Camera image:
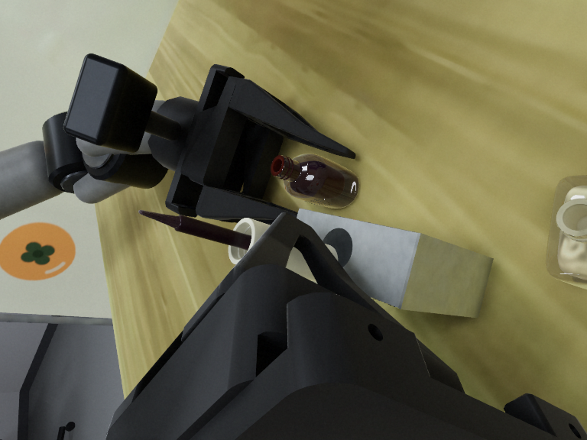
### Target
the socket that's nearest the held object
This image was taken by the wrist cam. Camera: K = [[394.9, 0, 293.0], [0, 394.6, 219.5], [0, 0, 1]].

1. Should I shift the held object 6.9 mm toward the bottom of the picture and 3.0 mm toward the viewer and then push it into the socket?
No. That move goes the wrong way. Tilt the held object's back end 3° toward the bottom of the picture and 4° toward the viewer, pivoting on its leading end. Move the held object 6.9 mm toward the top of the picture and 3.0 mm toward the viewer. Then push it straight in.
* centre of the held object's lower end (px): [324, 263]
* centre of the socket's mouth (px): [336, 249]
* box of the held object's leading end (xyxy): [311, 245, 338, 283]
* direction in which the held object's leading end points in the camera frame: [0.77, 0.26, 0.58]
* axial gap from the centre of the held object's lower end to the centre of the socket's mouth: 1.6 mm
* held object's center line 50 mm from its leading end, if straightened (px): [219, 242]
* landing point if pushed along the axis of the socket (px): [327, 264]
